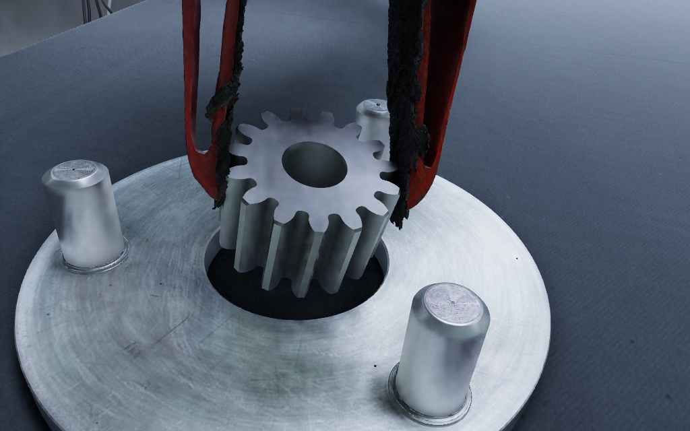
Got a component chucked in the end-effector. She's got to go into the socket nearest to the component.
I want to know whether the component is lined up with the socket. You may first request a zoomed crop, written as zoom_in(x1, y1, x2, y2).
zoom_in(160, 101, 490, 431)
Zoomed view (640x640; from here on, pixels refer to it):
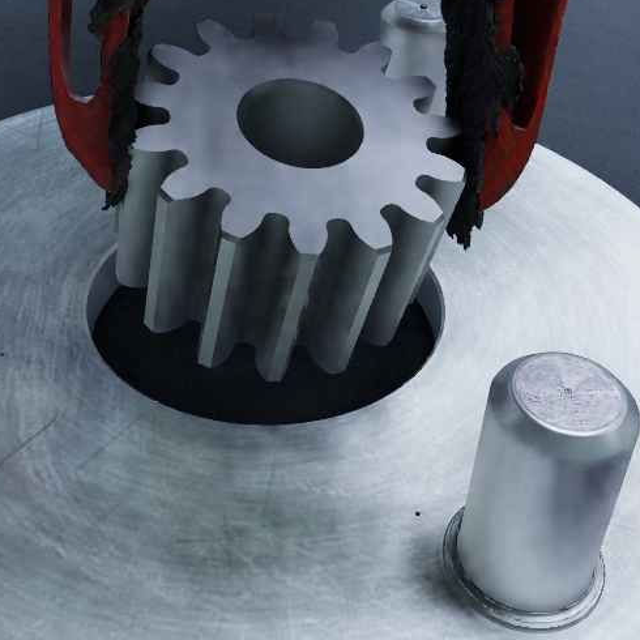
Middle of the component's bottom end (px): [268, 252]
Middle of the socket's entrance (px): [267, 293]
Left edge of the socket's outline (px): [86, 289]
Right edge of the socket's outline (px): [441, 298]
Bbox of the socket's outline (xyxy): [86, 197, 442, 421]
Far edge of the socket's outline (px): [270, 197]
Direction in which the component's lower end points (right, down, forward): [-0.22, 0.65, 0.73]
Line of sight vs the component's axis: 40.3 degrees
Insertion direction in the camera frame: [-0.08, 0.82, 0.56]
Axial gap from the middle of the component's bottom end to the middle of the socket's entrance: 7.7 mm
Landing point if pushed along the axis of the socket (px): [267, 295]
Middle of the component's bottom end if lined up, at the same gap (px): [268, 250]

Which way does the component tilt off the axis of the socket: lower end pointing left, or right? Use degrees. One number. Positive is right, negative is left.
-7.8

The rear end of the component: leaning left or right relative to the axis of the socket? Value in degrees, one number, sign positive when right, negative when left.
+7.8

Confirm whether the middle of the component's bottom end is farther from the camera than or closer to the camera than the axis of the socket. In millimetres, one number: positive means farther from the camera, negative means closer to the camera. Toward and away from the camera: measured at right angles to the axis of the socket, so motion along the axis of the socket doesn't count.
-0.5

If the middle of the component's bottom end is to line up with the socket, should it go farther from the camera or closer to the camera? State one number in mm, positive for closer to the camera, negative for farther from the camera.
-0.5

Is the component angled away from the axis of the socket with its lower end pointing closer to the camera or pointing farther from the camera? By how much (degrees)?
14.1 degrees farther
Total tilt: 16.1 degrees
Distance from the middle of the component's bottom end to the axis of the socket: 0.5 mm
